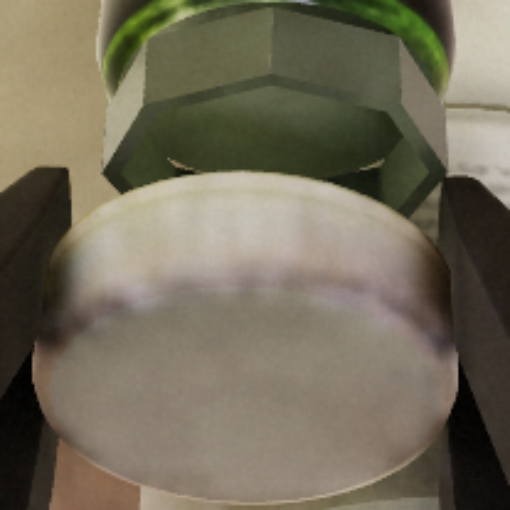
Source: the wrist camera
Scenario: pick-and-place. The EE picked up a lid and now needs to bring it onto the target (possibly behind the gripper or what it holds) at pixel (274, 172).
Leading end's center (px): (248, 299)
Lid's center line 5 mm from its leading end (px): (246, 353)
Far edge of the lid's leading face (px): (246, 412)
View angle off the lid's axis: 55°
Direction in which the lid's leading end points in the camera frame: [0.01, -0.68, 0.73]
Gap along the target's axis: 8.1 mm
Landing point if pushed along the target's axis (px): (250, 209)
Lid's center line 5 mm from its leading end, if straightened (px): (247, 357)
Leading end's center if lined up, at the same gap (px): (273, 263)
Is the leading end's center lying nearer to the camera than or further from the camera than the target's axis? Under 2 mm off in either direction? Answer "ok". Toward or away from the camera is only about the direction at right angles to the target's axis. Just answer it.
Further
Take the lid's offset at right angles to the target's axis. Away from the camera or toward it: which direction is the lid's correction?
Toward the camera.
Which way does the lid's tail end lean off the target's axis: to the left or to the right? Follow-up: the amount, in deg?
1° left
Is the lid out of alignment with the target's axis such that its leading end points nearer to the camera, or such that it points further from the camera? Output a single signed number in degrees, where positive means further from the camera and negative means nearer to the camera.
7
